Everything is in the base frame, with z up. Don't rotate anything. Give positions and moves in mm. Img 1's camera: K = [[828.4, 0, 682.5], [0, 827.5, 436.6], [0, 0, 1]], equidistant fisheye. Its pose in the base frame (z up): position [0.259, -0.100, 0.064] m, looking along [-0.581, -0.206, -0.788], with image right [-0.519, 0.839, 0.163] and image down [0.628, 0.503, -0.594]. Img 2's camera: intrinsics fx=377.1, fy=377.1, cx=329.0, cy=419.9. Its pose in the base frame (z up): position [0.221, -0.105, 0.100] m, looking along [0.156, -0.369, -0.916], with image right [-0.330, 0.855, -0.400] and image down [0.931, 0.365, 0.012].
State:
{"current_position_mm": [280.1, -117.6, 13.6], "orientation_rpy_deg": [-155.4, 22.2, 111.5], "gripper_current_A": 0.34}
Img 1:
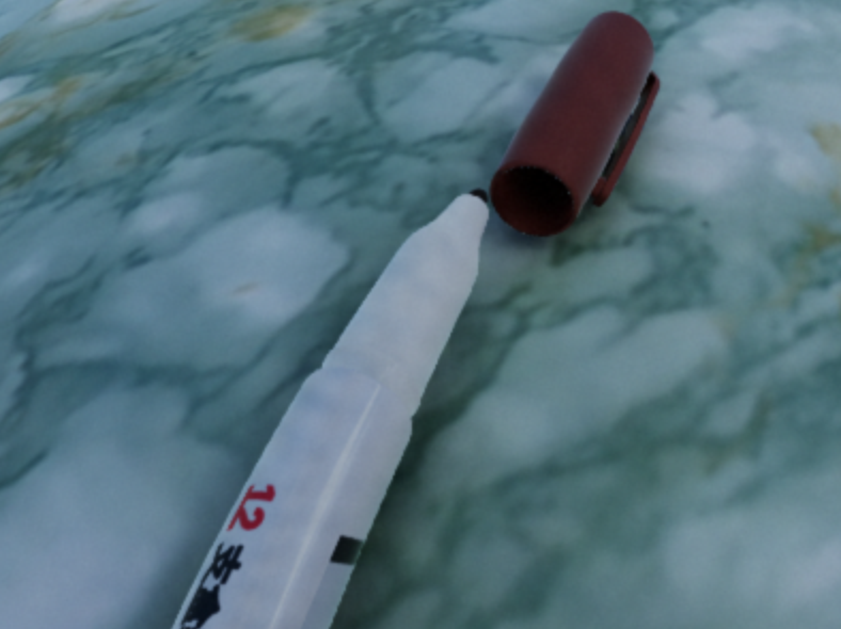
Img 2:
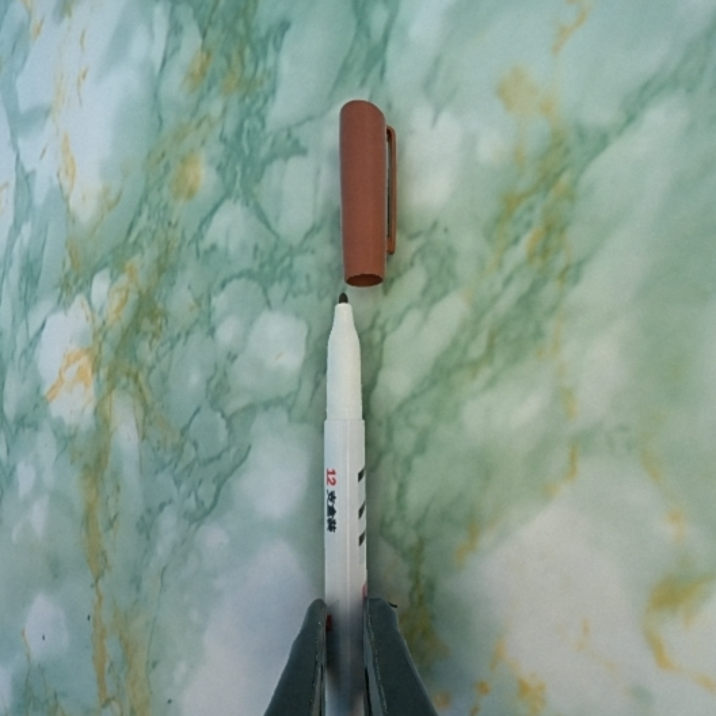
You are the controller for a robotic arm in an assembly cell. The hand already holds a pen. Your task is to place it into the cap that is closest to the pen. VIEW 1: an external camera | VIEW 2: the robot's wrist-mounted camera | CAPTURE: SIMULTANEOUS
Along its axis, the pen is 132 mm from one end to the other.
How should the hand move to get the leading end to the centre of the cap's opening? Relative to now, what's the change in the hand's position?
[-4.7, 3.5, -2.3]
